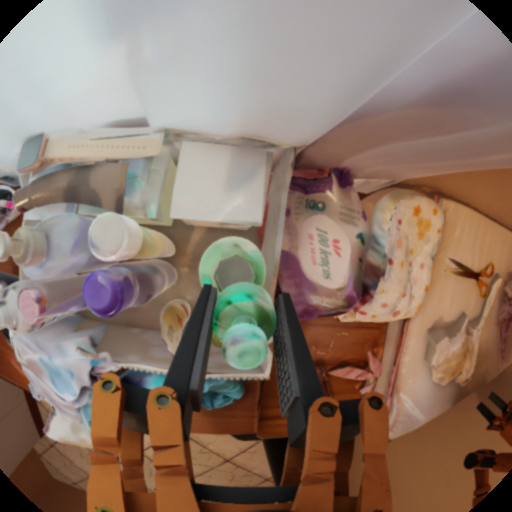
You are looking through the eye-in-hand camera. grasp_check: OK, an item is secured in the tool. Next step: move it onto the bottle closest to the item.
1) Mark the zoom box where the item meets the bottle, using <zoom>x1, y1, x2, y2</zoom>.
<zoom>140, 230, 300, 390</zoom>
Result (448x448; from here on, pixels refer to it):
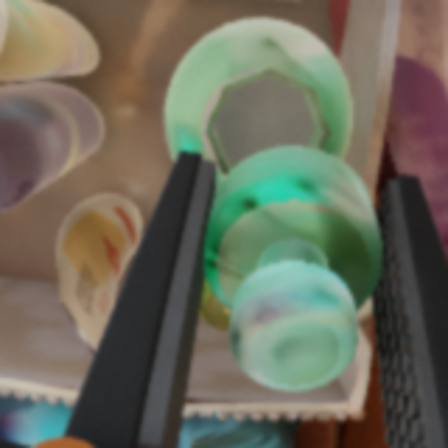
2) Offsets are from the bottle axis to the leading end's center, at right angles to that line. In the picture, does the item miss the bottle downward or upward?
It misses downward in the picture.
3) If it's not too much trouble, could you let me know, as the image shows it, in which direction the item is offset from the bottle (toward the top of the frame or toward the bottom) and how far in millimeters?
Toward the bottom of the frame, 17.0 mm
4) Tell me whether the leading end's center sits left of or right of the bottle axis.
Right
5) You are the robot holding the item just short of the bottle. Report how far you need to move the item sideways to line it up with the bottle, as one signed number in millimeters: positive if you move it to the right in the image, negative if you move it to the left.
-3.7 mm
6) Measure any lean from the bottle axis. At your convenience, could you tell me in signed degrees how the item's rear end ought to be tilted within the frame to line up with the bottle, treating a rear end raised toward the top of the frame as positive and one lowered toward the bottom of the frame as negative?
+14°
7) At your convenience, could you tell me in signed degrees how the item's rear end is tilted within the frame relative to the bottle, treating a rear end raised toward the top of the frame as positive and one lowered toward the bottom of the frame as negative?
-14°
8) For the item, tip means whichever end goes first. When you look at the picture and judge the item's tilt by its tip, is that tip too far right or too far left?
The tip is too far right.
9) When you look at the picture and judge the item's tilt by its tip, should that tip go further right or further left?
The tip should go further left.
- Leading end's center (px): x=292, y=221
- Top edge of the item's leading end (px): x=292, y=145
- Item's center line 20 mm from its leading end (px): x=292, y=273
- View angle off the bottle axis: 7°
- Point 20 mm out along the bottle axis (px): x=275, y=142
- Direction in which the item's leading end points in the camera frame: [-0.05, -0.25, 0.97]
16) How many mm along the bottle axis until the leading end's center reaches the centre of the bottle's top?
Hard to tell from nearly end-on: about 7 to 23 mm. A side view would help.
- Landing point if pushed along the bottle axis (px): x=285, y=205
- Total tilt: 15°
